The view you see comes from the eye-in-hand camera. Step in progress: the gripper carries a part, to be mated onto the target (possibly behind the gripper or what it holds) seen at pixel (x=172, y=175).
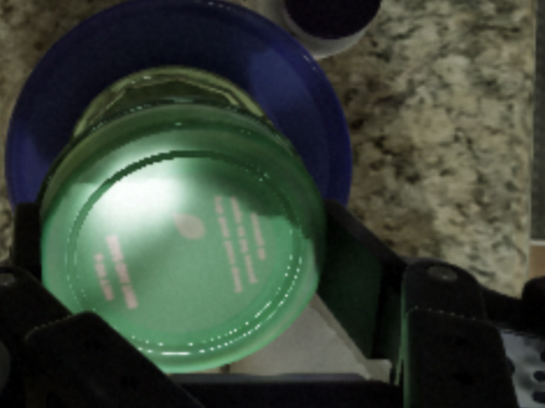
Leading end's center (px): x=172, y=227
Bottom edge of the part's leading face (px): x=163, y=342
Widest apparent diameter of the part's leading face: 283 px
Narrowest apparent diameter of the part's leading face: 245 px
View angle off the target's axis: 6°

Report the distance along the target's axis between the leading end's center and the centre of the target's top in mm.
Can't tell exactly when looking along the axis: about 28 to 49 mm. A look from the side would settle it.
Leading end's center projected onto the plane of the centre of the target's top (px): x=167, y=209

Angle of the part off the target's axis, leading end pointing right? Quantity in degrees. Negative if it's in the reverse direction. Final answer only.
-8

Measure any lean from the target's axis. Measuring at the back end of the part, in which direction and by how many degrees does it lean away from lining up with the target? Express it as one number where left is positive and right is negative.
-8°

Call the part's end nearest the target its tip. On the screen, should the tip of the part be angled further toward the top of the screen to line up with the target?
No

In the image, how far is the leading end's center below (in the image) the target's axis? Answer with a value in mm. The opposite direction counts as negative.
10.6

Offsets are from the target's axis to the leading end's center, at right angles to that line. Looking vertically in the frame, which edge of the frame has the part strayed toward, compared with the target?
The bottom edge
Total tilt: 21°
